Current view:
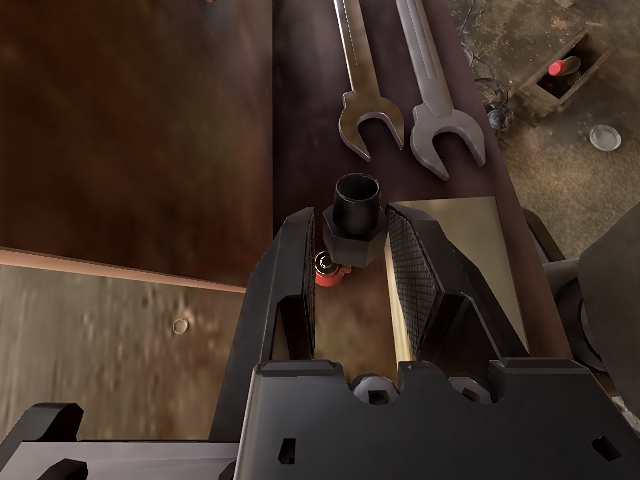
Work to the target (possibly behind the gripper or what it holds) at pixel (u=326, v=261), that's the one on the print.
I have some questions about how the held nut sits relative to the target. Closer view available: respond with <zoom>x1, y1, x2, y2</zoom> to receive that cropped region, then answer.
<zoom>300, 190, 400, 290</zoom>
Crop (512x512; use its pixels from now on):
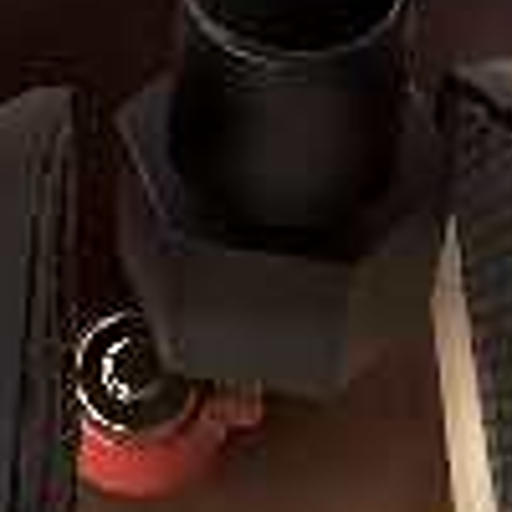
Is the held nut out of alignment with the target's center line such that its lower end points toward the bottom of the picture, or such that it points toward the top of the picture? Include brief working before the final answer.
Lower end at (271, 277)
20 mm back along its center line: (287, 95)
If it were straight, that would be at (296, 207)
The difference has a component of 121.8 px toward the top of the picture
At about 14.11 px/mm, that's 121.8 / 14.11 = 8.6 mm
Its rear end leans asin(8.6 / 20) = 25° that way, so its lower end points toward the bottom of the picture
Answer: down
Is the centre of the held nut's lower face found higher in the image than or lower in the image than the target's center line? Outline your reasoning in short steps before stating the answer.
Lower end at (271, 277), target at (135, 364)
Gap along the axis ≈ 9.9 mm
Pushed straight on, it lands at (262, 303)
Its miss has a component of 60.3 px toward the top of the picture
Scale that way ≈ 11.45 px/mm
Offset = 60.3 / 11.45 = 5.3 mm
Answer: higher
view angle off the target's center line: 10°
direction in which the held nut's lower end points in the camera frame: [0.04, 0.64, 0.77]
